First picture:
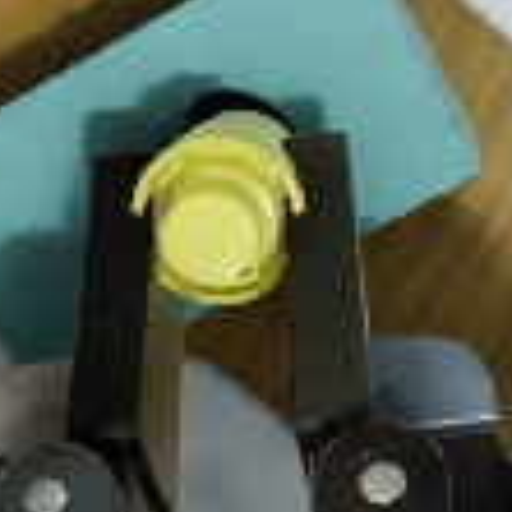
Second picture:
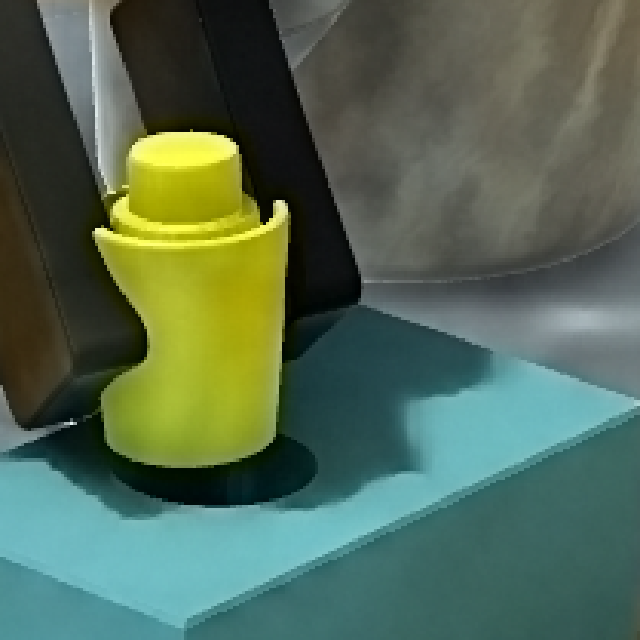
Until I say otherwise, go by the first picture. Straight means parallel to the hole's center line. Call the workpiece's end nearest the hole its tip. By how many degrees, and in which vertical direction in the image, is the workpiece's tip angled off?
2° up
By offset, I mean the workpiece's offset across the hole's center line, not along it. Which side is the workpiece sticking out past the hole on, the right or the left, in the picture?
right
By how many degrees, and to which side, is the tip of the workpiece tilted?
2° to the left
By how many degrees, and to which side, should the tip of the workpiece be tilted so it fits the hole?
2° to the right
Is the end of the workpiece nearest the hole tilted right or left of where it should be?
left
